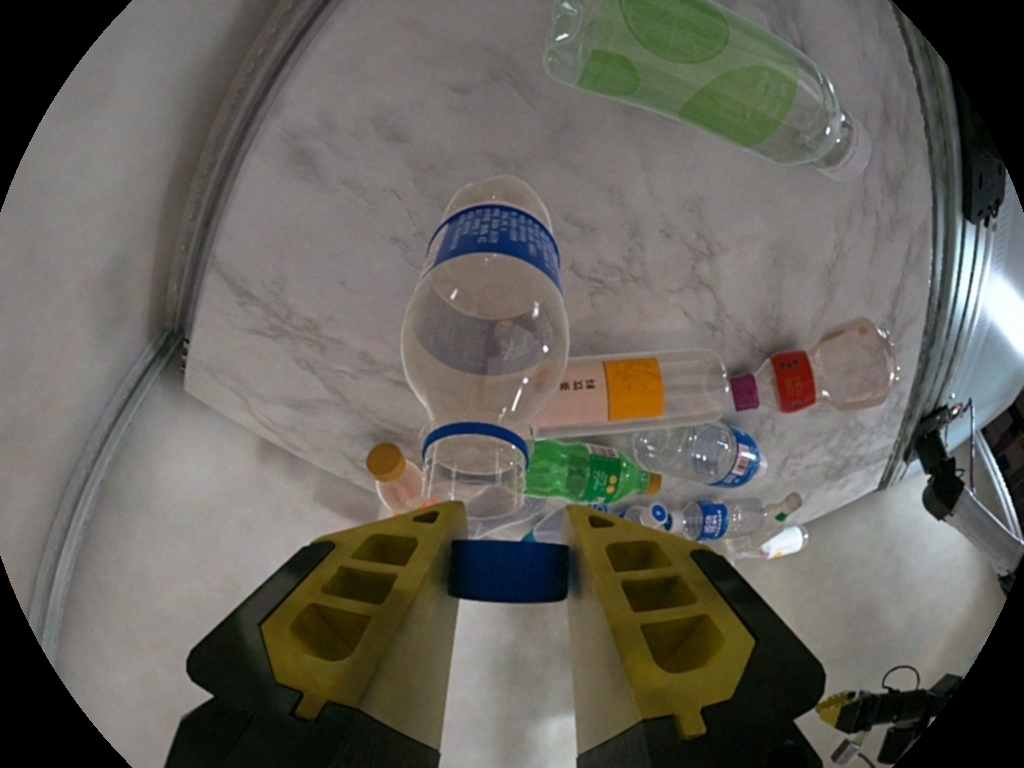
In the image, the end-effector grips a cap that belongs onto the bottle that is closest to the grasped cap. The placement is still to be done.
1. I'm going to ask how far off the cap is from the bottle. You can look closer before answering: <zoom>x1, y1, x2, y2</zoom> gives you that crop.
<zoom>350, 340, 660, 650</zoom>
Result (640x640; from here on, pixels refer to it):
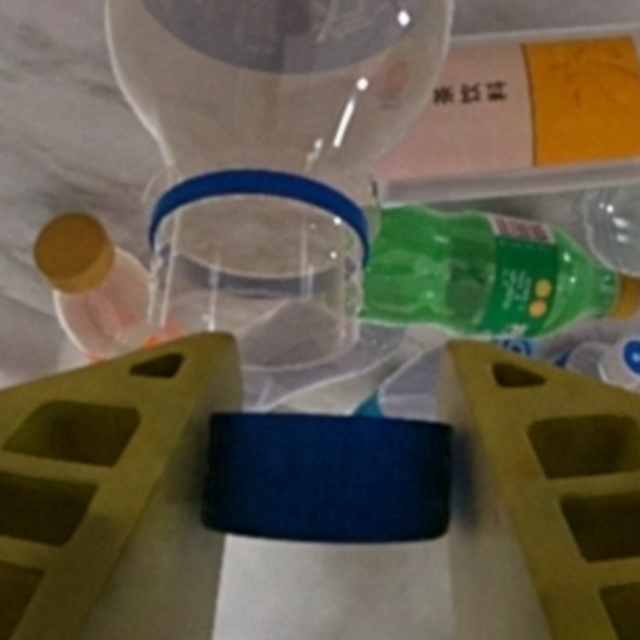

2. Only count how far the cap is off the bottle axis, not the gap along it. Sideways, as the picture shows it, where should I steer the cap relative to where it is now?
Further left

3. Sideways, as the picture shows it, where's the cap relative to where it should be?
Too far right

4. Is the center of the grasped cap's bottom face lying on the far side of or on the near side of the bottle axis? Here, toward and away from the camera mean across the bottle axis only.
Near side

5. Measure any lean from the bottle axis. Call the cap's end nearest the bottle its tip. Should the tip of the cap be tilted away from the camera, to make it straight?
Yes

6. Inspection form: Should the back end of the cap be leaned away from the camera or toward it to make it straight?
The back end should be leaned 11° toward the camera.

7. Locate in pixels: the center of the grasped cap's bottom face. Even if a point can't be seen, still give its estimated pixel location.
(326,425)

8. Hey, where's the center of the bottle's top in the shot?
(252,335)

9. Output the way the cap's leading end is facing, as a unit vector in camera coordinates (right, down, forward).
[0.04, -0.87, 0.50]

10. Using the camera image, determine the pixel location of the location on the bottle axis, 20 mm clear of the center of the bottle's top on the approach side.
(240,500)

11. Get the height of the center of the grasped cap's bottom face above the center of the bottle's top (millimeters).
11.0

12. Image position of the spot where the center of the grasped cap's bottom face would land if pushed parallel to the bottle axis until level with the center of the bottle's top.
(329,336)

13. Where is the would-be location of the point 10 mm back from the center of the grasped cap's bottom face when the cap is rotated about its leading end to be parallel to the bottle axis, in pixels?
(323,512)

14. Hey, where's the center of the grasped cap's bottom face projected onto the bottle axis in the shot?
(245,423)

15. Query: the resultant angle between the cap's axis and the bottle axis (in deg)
11
